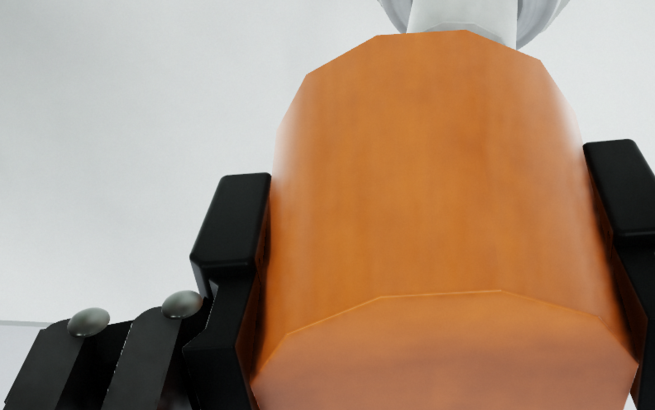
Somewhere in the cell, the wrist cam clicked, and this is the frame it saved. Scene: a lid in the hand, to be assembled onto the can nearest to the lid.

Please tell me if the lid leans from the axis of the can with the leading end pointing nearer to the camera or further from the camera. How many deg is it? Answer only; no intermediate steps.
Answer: 2 degrees nearer
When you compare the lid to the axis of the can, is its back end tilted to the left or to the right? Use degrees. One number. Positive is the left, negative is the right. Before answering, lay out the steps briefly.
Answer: Leading end at (426, 148)
30 mm back along its center line: (438, 324)
If it were straight, that would be at (401, 317)
The difference has a component of 38.2 px to the right
At about 8.32 px/mm, that's 38.2 / 8.32 = 4.6 mm
Its back end leans asin(4.6 / 30) = 9° that way, so its leading end points to the left
Answer: -9
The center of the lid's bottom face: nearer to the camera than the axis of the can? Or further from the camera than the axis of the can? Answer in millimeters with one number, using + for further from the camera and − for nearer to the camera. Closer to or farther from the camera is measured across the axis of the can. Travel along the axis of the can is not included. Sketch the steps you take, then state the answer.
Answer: Leading end at (426, 148), can at (457, 69)
Gap along the axis ≈ 18.1 mm
Pushed straight on, it lands at (437, 72)
Its miss has a component of 5.0 px further from the camera
Scale that way ≈ 4.99 px/mm
Offset = 5.0 / 4.99 = 1.0 mm
Answer: +1.0
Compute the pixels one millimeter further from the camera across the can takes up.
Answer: 5.0
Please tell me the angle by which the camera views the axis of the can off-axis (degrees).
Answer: 37
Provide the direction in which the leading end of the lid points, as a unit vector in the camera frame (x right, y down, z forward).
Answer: [-0.03, -0.75, 0.67]
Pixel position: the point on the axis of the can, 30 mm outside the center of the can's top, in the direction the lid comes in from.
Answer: (441, 205)
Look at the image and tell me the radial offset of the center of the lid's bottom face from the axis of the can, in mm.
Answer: 3.4
